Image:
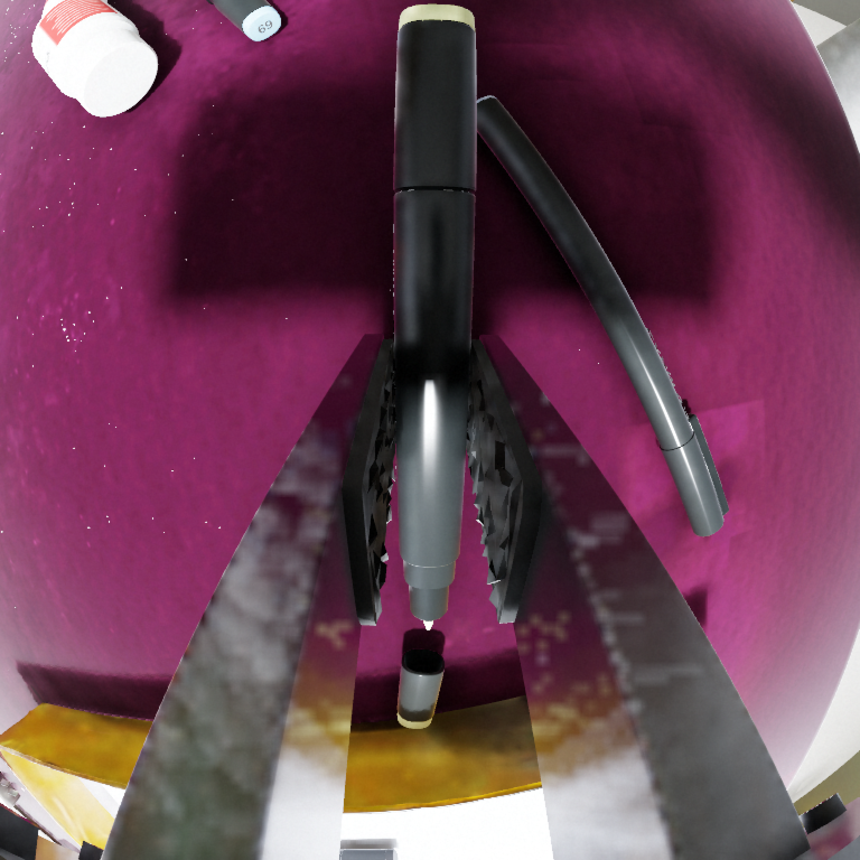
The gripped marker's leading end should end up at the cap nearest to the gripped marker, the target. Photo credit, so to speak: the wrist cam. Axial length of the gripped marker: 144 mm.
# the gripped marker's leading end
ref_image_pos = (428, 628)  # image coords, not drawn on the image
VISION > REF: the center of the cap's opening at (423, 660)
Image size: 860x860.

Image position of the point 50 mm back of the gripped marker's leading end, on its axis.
(430, 473)
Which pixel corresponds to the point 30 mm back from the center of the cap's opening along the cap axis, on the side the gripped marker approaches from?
(436, 579)
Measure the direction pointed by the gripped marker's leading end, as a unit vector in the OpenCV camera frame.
[-0.01, 0.92, 0.39]
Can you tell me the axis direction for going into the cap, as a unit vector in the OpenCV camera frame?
[-0.12, 0.98, 0.16]
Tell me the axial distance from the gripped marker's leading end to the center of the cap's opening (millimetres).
17 mm
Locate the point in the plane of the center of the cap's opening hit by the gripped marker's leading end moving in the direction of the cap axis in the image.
(421, 674)
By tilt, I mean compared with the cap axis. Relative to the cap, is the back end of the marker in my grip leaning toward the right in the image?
No
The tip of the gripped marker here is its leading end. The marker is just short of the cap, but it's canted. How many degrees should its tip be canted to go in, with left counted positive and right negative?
+5°
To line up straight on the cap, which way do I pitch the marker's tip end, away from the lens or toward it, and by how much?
Toward the lens, 15°
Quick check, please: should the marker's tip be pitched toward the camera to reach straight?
Yes
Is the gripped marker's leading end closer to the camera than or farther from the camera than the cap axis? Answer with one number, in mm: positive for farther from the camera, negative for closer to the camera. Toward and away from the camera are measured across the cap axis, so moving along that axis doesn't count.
-7
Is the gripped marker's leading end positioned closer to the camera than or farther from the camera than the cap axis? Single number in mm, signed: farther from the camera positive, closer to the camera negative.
-7
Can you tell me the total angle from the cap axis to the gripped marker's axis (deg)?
16°
